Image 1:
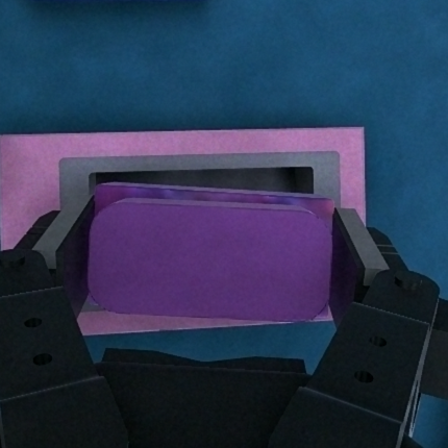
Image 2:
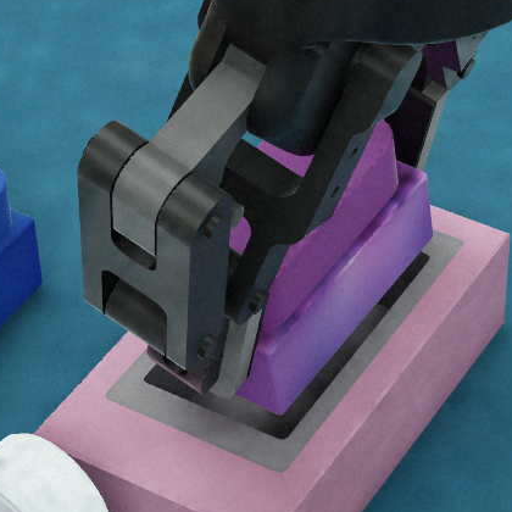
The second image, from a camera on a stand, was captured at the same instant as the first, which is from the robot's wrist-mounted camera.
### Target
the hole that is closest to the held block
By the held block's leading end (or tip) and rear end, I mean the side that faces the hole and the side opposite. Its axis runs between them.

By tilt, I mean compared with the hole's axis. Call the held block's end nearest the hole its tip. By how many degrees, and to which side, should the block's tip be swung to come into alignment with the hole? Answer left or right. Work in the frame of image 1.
7 degrees, left

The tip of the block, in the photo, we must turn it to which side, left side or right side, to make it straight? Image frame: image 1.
left

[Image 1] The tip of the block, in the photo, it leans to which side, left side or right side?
right

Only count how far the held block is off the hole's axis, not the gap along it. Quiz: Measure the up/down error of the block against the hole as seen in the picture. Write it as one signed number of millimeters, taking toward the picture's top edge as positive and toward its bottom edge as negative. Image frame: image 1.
-2 mm

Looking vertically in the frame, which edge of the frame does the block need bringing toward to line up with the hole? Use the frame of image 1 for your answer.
The top edge

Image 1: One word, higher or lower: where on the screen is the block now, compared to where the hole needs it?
lower

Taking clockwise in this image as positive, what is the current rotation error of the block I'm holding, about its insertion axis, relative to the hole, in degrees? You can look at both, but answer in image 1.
+5°

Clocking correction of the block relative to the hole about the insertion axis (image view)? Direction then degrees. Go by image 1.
CCW 5 deg

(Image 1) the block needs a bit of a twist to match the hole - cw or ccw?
ccw

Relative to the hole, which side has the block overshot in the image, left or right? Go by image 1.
Right

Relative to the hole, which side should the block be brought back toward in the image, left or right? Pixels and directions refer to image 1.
Left

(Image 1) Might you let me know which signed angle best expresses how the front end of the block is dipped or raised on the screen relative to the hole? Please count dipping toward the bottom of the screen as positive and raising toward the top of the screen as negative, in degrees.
+2°
